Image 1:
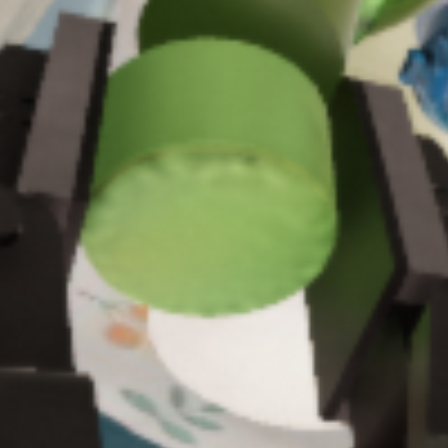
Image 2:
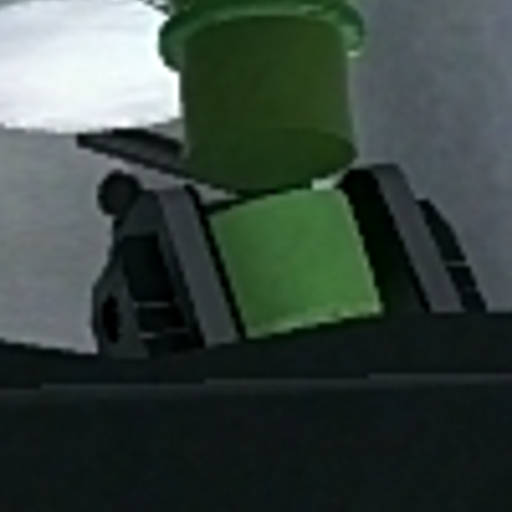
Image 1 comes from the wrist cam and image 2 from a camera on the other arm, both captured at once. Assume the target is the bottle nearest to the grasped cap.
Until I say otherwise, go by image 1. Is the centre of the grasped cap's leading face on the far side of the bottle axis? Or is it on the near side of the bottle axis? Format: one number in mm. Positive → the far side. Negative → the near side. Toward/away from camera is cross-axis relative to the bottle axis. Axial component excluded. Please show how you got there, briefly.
Image 1: leading end at (207, 131), bottle at (238, 54)
Image 2: leading end at (254, 228), bottle at (270, 159)
Let g be the gap along the axis, d the offset away from image 1's camera, and s the offset to the right in image 1
s ≈ -0.4 mm
In image 1 it looks 10.0 mm out along the axis: 0.66 g + 0.75 d = 10.0
In image 2 it looks 9.4 mm out along the axis: 0.94 g + 0.3 d + 0.14 s = 9.4
Solving: g = 8.1 mm, d = 6.2 mm
Final answer: +6.2

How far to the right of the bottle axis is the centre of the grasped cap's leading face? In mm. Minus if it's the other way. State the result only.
-0.4

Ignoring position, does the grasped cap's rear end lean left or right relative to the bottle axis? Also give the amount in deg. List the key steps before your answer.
Leading end at (207, 131)
10 mm back along its center line: (207, 191)
If it were straight, that would be at (186, 190)
The difference has a component of 20.3 px right
At about 8.73 px/mm, that's 20.3 / 8.73 = 2.3 mm
Its rear end leans asin(2.3 / 10) = 13° that way, so its leading end points left
Final answer: Right, 13°

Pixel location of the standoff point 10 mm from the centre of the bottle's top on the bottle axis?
(219, 108)

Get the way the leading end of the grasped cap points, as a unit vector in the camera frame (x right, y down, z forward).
[0.04, -0.72, 0.69]

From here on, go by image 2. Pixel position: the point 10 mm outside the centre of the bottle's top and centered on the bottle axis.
(274, 227)

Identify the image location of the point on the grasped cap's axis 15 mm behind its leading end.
(285, 330)

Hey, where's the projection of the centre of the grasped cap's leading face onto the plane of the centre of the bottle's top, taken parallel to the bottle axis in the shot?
(250, 173)

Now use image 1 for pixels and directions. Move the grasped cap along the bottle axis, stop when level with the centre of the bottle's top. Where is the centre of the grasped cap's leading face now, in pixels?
(222, 88)
